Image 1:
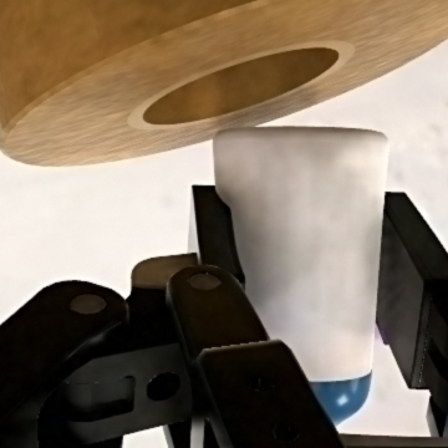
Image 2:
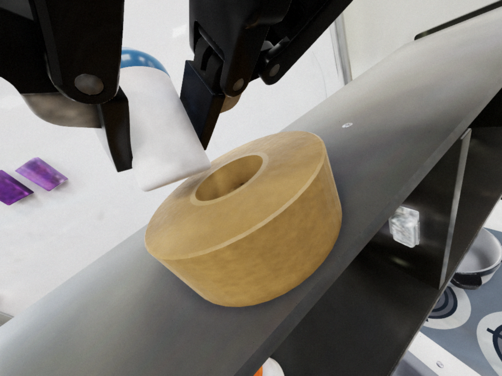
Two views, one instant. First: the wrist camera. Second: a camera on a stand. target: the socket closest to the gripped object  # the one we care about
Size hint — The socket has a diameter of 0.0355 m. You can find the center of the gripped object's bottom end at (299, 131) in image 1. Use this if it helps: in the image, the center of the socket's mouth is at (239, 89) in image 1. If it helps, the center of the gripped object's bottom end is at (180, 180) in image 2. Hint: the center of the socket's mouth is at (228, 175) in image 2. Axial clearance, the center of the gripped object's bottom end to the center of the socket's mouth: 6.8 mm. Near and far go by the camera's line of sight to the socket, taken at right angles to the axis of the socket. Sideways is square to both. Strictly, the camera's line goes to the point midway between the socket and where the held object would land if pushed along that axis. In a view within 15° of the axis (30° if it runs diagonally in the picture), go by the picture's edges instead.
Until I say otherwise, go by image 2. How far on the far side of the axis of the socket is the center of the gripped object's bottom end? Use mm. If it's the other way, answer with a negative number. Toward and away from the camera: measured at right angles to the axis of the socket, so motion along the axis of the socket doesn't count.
15

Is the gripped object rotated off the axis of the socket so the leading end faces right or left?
Left

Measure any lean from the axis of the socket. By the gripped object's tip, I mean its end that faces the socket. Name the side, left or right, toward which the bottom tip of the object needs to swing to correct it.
right

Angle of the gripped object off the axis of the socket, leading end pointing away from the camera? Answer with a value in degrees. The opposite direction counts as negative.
-15

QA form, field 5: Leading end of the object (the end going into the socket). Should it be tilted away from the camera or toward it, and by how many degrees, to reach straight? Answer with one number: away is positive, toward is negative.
15°
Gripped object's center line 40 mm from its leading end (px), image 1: (295, 332)
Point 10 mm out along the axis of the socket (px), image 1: (257, 143)
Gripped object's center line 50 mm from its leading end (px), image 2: (135, 77)
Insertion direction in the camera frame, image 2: [0.44, 0.77, 0.46]
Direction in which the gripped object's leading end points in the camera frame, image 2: [0.34, 0.93, 0.17]
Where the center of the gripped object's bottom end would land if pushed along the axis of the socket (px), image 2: (188, 190)
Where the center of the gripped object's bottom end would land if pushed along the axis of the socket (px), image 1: (288, 99)
